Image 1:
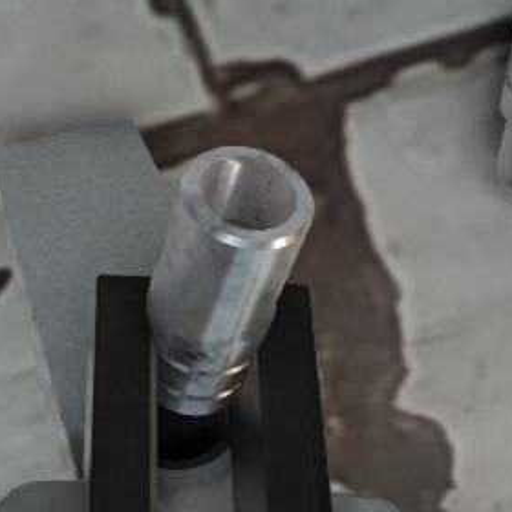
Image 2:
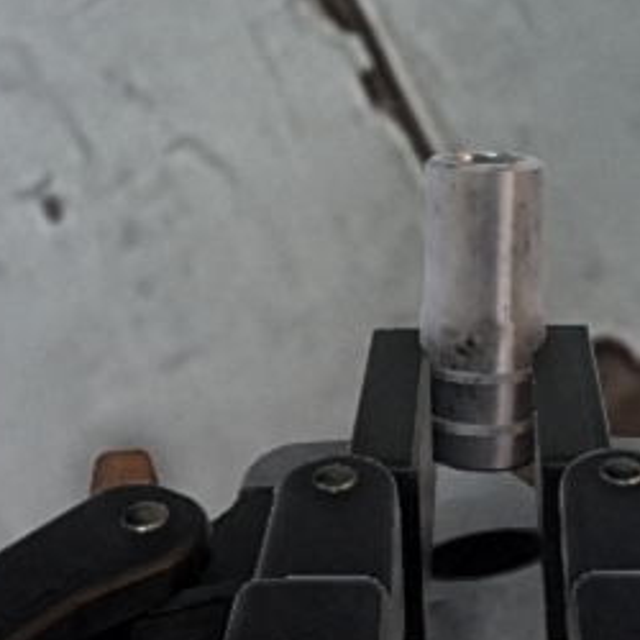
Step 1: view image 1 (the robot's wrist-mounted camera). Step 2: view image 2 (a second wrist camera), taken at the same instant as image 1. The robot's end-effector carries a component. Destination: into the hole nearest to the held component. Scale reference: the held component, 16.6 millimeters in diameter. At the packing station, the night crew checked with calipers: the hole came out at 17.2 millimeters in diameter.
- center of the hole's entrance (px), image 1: [175, 410]
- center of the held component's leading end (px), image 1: [188, 364]
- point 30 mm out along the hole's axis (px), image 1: [170, 280]
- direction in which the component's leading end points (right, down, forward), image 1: [-0.11, 0.68, 0.72]
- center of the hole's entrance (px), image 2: [483, 553]
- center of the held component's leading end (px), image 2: [481, 451]
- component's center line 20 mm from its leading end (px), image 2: [483, 301]
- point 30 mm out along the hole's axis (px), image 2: [445, 326]
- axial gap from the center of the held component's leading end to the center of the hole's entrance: 1.34 cm
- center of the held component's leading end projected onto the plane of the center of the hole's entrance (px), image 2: [498, 554]
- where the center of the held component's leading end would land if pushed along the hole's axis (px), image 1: [189, 418]
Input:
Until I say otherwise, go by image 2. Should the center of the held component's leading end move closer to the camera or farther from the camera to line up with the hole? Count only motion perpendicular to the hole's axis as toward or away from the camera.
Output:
farther
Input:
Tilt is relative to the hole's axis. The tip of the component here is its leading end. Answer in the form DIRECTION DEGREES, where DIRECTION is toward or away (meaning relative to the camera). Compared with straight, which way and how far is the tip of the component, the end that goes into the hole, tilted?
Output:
away 8
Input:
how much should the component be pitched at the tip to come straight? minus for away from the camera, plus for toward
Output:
+8°
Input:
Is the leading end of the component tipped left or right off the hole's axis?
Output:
left
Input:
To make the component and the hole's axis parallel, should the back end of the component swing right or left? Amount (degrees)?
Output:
10 degrees left
